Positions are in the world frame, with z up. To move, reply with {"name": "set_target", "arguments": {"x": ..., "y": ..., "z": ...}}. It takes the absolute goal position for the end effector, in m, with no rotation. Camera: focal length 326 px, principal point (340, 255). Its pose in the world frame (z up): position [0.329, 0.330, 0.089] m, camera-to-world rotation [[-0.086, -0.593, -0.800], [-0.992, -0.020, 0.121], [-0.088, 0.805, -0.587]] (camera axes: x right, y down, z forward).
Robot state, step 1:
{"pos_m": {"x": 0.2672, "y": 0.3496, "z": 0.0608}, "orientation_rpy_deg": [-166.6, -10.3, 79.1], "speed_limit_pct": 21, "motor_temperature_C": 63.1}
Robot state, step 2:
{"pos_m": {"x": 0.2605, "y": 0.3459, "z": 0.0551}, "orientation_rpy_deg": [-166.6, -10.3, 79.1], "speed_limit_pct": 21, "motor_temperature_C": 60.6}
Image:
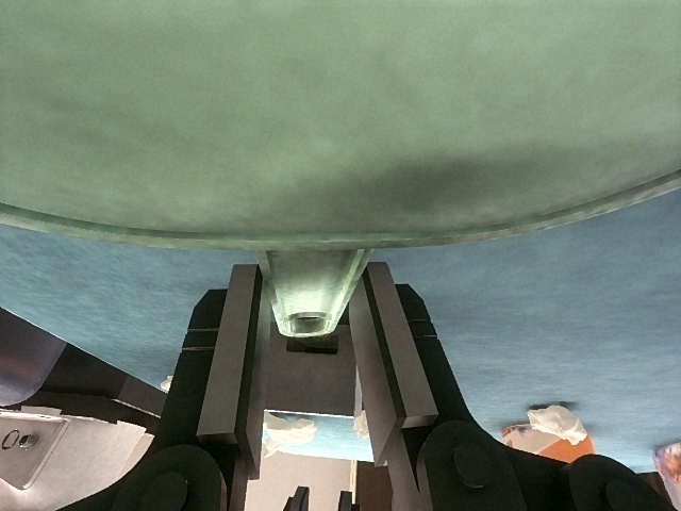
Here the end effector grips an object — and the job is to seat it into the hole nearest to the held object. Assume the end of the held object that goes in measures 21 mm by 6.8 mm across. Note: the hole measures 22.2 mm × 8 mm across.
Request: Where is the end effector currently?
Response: {"x": 0.2605, "y": 0.3459, "z": 0.0551}

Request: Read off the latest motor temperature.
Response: 60.6 C

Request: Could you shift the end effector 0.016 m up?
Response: {"name": "set_target", "arguments": {"x": 0.2605, "y": 0.3459, "z": 0.0711}}

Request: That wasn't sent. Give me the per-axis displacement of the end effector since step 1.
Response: {"x": -0.0067, "y": -0.0037, "z": -0.0057}

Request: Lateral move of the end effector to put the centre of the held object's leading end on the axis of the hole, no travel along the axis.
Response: {"name": "set_target", "arguments": {"x": 0.2598, "y": 0.3455, "z": 0.0585}}
